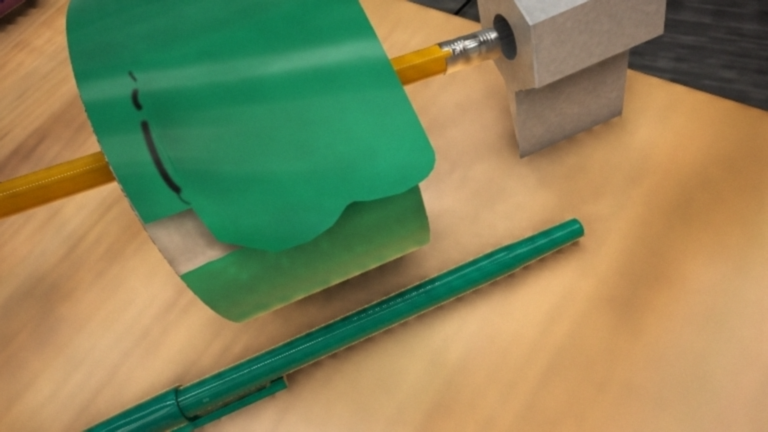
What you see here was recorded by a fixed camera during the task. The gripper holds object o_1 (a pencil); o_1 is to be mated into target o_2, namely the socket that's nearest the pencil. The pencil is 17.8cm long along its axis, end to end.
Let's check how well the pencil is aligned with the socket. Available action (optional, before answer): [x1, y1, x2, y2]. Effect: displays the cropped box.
[420, 0, 570, 150]
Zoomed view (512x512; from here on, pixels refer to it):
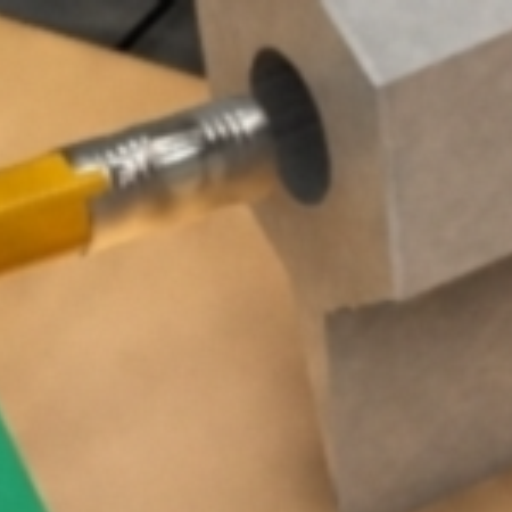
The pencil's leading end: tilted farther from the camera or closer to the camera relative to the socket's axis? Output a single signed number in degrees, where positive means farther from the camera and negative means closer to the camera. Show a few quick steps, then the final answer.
Leading end at x=249, y=146
10 mm back along its center line: x=129, y=185
If it were straight, that would be at x=127, y=198
The difference has a component of 5.2 px closer to the camera
At about 3.98 px/mm, that's 5.2 / 3.98 = 1.3 mm
Its tail end leans asin(1.3 / 10) = 7° that way, so its leading end points farther from the camera
So: +7
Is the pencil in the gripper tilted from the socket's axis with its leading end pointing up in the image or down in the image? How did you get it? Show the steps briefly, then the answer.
Leading end at x=249, y=146
10 mm back along its center line: x=129, y=185
If it were straight, that would be at x=127, y=198
The difference has a component of 11.4 px up in the image
At about 13.93 px/mm, that's 11.4 / 13.93 = 0.8 mm
Its tail end leans asin(0.8 / 10) = 5° that way, so its leading end points down in the image
So: down
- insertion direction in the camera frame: [0.91, -0.40, 0.05]
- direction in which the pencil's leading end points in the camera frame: [0.92, -0.35, 0.19]
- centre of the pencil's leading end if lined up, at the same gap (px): x=245, y=146
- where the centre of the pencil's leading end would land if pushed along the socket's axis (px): x=293, y=128
